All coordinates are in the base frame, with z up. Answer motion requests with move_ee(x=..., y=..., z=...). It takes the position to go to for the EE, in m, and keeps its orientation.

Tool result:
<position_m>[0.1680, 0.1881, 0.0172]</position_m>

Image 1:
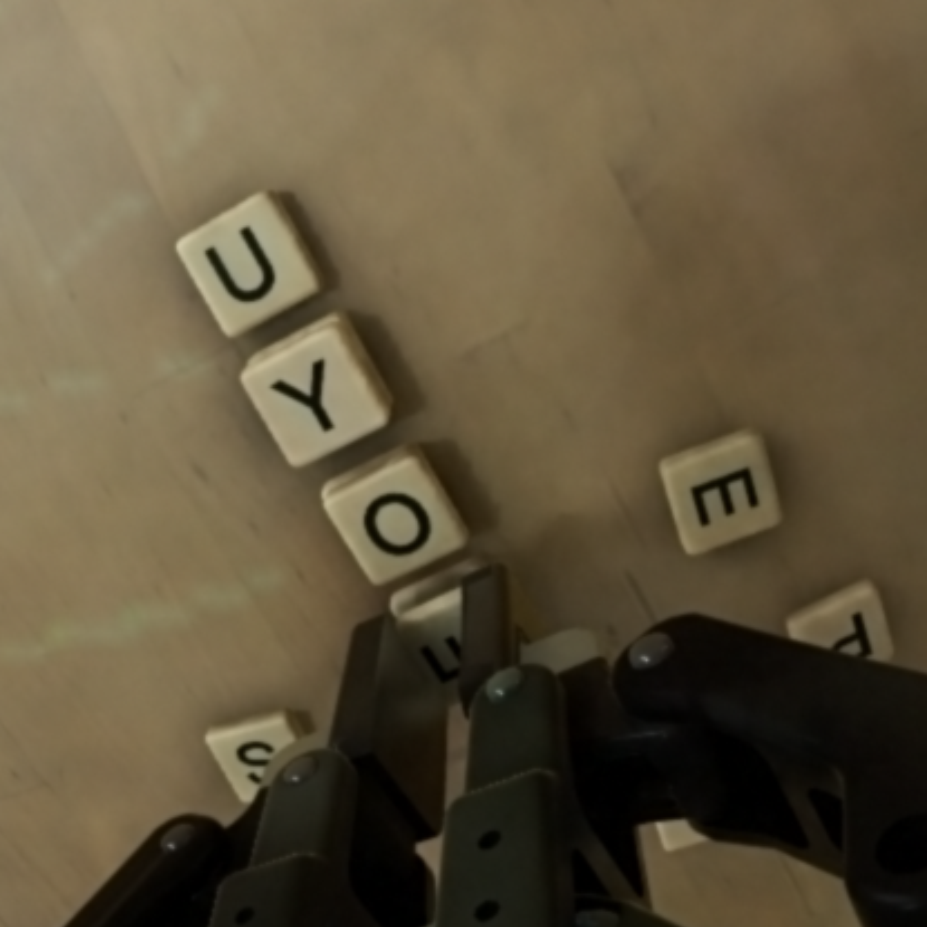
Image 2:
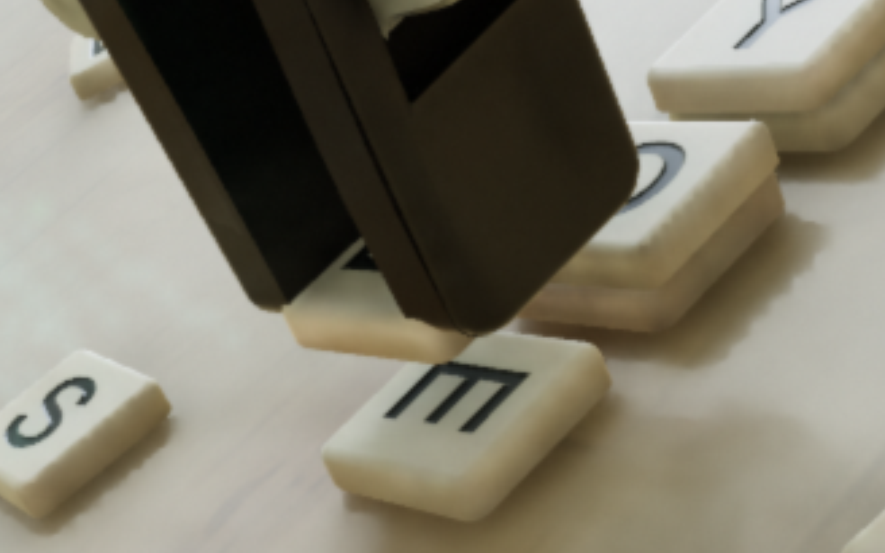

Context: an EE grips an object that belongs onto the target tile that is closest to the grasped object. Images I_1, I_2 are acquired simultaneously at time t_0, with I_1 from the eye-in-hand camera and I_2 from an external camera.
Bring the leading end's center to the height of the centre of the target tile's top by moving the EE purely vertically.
move_ee(x=0.1680, y=0.1881, z=0.0070)
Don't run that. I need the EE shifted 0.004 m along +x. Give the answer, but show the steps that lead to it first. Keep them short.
Now at [0.1680, 0.1881, 0.0172]
Move by [0.0040, 0.0000, 0.0000]
x: 0.1680 + 0.0040 = 0.1720
y: 0.1881 + 0.0000 = 0.1881
z: 0.0172 + 0.0000 = 0.0172
=> move_ee(x=0.1720, y=0.1881, z=0.0172)
